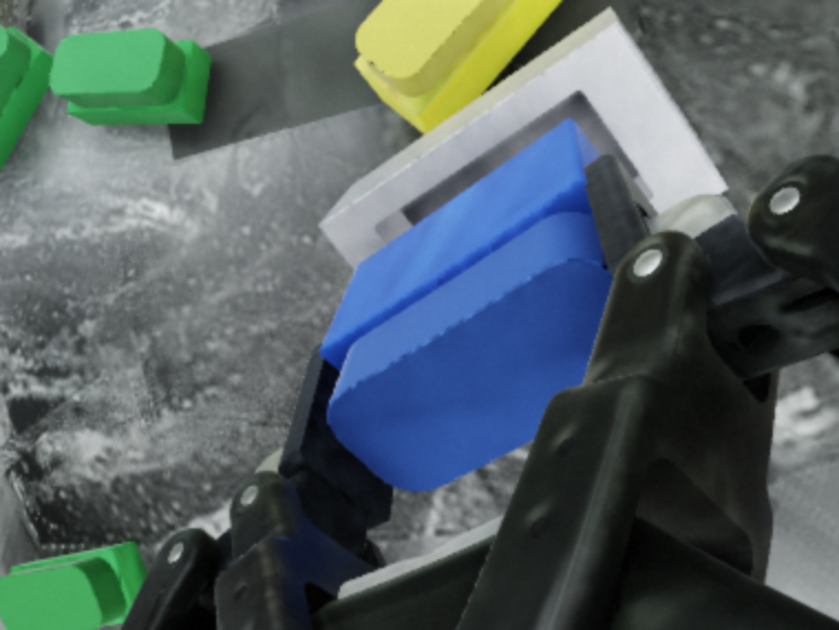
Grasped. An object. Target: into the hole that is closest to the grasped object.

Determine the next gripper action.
Swing the object's tail end 4° left, pivoting on its leading end. Move the object 1 mm right and 2 mm to the near side. Then push it straight in.
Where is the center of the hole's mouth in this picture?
[510, 213]
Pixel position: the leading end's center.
[499, 245]
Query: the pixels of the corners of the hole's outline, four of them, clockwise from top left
[372, 226], [580, 88], [655, 197], [448, 322]
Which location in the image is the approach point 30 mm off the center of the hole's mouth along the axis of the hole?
[498, 266]
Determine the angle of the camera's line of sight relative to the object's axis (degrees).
26°
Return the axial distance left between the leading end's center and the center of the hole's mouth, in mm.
17 mm
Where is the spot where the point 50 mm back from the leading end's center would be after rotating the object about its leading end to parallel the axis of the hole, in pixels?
[469, 365]
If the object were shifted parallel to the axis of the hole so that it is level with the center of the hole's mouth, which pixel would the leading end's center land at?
[505, 218]
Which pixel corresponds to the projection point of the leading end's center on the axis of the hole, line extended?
[504, 240]
